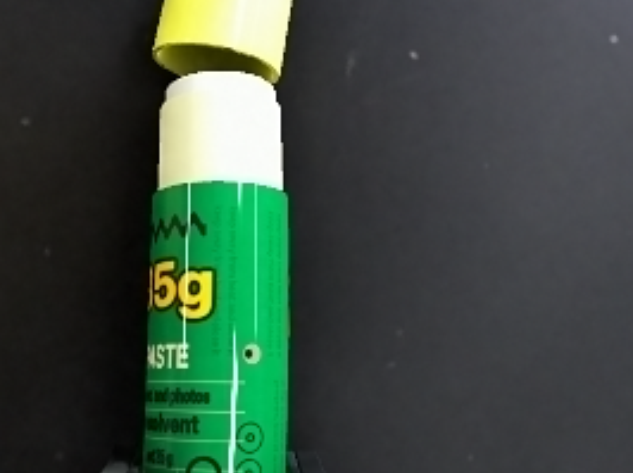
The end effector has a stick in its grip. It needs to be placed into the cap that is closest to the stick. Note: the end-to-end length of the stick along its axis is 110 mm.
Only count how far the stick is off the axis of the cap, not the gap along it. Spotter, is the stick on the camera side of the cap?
Yes
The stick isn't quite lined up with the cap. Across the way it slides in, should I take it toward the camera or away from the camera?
away
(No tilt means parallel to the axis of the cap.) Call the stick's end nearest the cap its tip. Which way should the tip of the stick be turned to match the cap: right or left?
Right
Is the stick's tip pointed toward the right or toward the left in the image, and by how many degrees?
Toward the left, 10°
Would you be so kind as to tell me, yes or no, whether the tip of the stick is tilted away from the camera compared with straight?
Yes
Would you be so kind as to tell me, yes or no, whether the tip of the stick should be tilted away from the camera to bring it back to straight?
No
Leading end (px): [220, 91]
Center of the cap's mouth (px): [215, 66]
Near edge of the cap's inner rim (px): [218, 47]
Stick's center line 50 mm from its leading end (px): [218, 312]
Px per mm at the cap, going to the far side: 1.3
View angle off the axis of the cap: 72 degrees
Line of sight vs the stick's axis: 68 degrees
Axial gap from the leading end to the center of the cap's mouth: 6.7 mm
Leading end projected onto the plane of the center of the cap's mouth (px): [225, 63]
